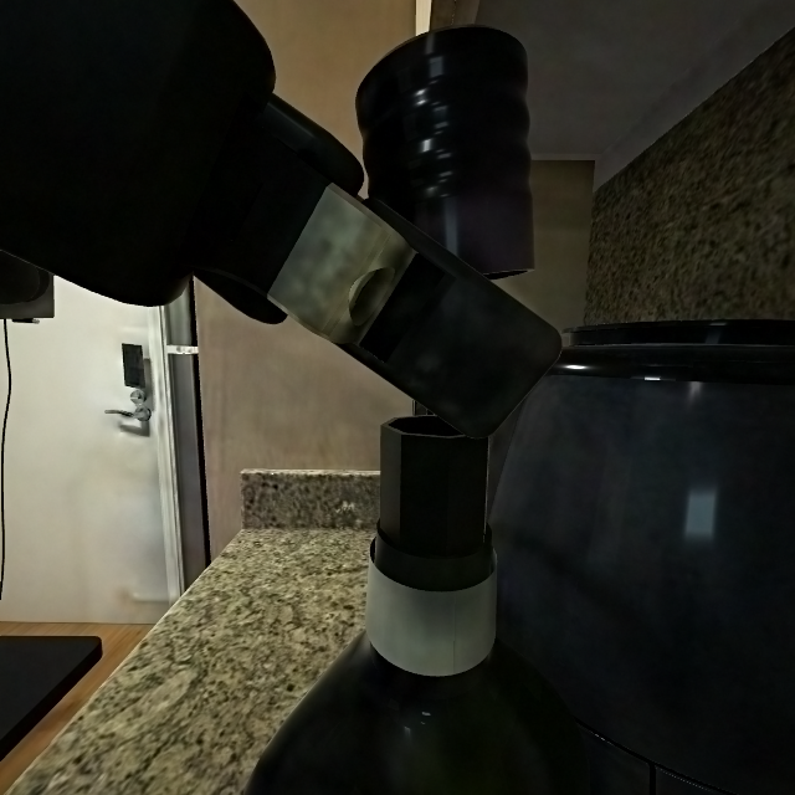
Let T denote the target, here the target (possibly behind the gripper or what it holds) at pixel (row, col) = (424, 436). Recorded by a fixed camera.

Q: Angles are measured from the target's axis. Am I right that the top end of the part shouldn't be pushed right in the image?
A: No

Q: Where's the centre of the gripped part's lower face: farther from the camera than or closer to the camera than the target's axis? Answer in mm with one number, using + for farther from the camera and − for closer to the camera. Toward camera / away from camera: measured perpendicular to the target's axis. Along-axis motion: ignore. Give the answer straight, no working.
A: -4.6

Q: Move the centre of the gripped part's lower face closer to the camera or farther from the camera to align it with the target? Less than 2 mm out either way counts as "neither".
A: Farther

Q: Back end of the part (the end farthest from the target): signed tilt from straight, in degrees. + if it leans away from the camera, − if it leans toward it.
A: -8°

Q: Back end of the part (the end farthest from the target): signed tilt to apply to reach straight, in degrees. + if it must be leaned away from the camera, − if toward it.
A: 8°

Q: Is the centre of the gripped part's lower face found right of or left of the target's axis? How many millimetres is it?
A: Right, 3.0 mm

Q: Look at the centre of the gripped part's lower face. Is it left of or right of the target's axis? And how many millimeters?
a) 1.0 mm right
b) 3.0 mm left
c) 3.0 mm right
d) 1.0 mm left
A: c
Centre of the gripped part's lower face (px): [455, 283]
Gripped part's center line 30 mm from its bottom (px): [438, 115]
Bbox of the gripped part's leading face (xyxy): [381, 269, 534, 294]
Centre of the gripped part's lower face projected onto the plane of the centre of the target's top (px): [450, 429]
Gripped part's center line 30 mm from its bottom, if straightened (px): [460, 125]
